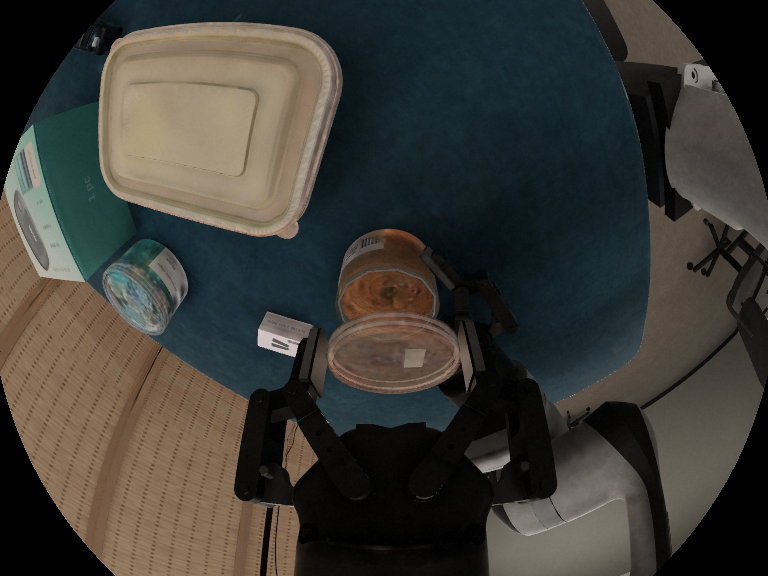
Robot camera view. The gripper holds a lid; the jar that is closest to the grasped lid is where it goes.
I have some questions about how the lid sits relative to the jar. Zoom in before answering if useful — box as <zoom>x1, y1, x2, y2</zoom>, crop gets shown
<zoom>280, 170, 500, 390</zoom>
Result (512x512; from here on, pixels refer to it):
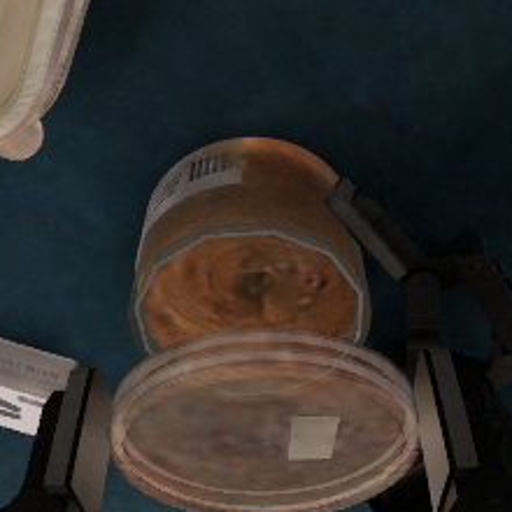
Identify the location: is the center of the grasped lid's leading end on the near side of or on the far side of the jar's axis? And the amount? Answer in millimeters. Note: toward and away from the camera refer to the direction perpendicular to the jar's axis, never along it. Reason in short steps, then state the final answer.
Leading end at [264, 425], jar at [249, 323]
Gap along the axis ≈ 47.0 mm
Pushed straight on, it lands at [261, 312]
Its miss has a component of 10.7 px to the near side
Scale that way ≈ 2.13 px/mm
Offset = 10.7 / 2.13 = 5.0 mm
Answer: 5.0 mm to the near side
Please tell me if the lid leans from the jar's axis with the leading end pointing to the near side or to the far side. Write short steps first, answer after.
If it were straight, the lid would be seen about 54° from end-on
It's seen about 58° from end-on
Its rear end leans 58 - 54 = 4° to the far side, so its leading end points to the near side
Answer: near side
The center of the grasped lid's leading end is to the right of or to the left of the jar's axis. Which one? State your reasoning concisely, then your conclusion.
Leading end at [264, 425], jar at [249, 323]
Gap along the axis ≈ 47.0 mm
Pushed straight on, it lands at [261, 312]
Its miss has a component of 11.7 px right
Scale that way ≈ 2.95 px/mm
Offset = 11.7 / 2.95 = 4.0 mm
Answer: right
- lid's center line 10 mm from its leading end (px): [264, 456]
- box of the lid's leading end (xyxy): [111, 327, 414, 490]
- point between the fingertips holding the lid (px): [260, 369]
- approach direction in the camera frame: [0.00, -0.64, 0.77]
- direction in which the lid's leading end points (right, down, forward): [0.01, -0.70, 0.71]
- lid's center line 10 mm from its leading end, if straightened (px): [264, 454]
